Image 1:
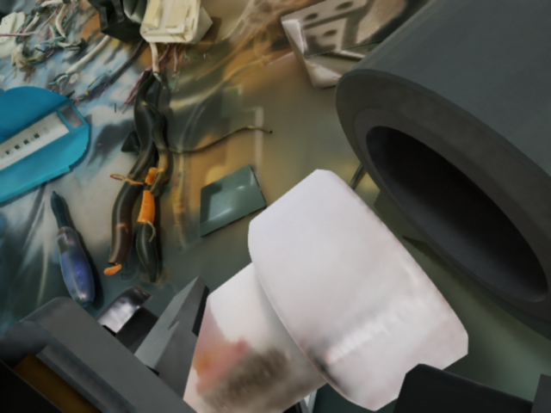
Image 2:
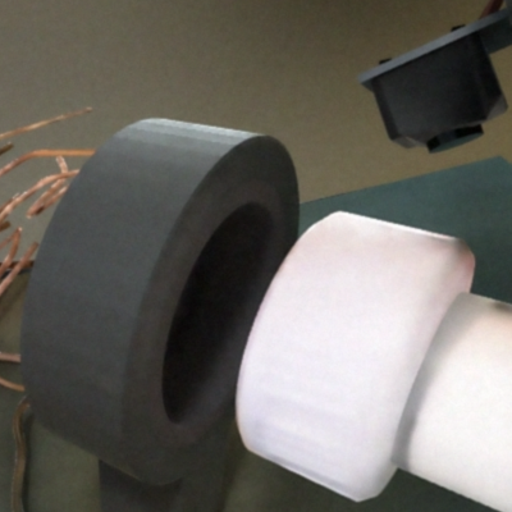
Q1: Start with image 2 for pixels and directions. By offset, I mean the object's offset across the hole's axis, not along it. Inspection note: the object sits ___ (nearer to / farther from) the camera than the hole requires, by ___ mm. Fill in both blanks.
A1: Nearer to, 2.2 mm

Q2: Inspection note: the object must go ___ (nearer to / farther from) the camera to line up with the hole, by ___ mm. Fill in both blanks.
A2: Farther from, 2.2 mm

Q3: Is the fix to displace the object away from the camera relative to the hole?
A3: Yes

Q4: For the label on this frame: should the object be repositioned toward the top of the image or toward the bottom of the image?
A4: Bottom
